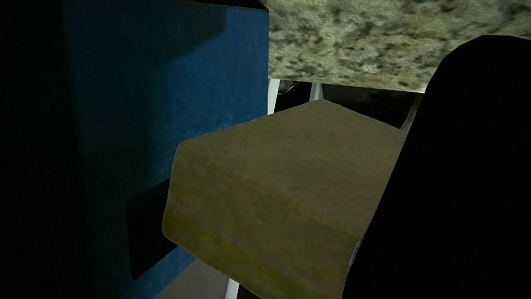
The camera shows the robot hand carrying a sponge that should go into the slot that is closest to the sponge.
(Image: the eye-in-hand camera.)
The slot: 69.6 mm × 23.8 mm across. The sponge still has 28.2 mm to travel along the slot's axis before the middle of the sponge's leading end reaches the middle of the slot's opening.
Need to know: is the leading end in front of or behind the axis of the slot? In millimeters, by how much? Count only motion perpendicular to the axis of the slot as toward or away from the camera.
In front, 25.6 mm
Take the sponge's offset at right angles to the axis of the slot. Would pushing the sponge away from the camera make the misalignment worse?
No
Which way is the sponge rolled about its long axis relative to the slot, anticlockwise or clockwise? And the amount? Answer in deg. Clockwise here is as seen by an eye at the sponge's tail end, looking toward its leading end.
Anticlockwise, 1°
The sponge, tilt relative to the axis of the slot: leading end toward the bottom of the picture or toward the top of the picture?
Up
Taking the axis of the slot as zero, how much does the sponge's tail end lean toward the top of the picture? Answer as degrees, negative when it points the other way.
-18
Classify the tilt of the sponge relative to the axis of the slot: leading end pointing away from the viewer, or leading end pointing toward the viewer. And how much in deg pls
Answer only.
Away, 3°
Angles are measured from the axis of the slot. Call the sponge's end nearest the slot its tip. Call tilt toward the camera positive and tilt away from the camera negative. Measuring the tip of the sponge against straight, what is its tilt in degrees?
-3°
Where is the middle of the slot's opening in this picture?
(194, 198)
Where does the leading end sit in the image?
(253, 151)
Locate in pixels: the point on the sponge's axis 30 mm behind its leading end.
(358, 203)
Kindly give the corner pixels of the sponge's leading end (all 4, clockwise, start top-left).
(171, 141), (318, 96), (299, 157), (154, 235)
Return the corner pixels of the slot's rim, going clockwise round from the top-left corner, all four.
(125, 202), (237, 140), (237, 196), (131, 284)
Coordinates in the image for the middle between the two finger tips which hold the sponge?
(484, 290)
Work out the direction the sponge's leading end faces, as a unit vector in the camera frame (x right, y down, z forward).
[-0.83, -0.40, 0.40]
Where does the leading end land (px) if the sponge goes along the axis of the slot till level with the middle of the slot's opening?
(160, 140)
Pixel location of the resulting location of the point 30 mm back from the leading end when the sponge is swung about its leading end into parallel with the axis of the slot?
(370, 165)
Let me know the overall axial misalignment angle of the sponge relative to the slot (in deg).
18°
